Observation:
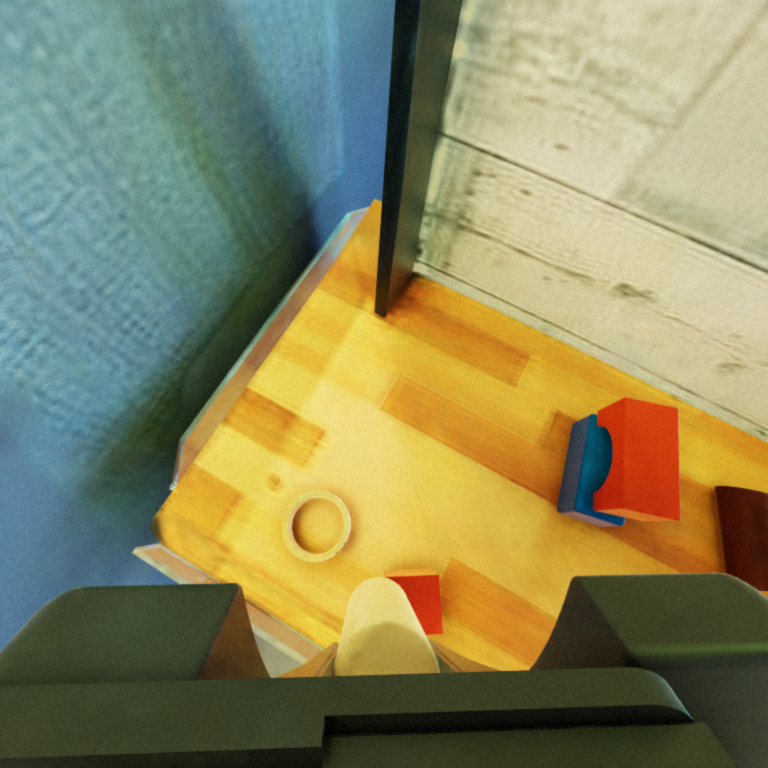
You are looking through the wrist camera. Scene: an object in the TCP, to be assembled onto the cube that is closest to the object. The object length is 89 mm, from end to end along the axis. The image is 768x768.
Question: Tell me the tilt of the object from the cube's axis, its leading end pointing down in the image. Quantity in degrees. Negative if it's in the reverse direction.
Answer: -1

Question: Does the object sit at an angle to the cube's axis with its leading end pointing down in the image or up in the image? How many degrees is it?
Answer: 1 degree up

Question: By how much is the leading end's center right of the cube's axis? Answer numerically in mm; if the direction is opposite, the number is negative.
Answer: -19

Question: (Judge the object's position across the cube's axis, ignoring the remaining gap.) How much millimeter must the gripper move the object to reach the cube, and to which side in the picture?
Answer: 19 mm to the right

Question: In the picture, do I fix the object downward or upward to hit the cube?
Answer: Fix it downward in the picture.

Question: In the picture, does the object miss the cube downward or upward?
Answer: It misses upward in the picture.
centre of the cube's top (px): (413, 605)
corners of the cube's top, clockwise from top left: (385, 576), (439, 574), (443, 634), (387, 637)
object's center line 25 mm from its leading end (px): (379, 623)
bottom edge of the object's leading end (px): (378, 646)
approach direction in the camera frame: [-0.03, 0.32, 0.95]
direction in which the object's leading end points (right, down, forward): [-0.04, 0.30, 0.95]

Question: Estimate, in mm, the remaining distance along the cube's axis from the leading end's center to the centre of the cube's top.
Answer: Hard to tell when looking along the axis: roughly 10 to 36 mm. A side view would settle it.
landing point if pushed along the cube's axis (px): (377, 601)
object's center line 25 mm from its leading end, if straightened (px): (379, 622)
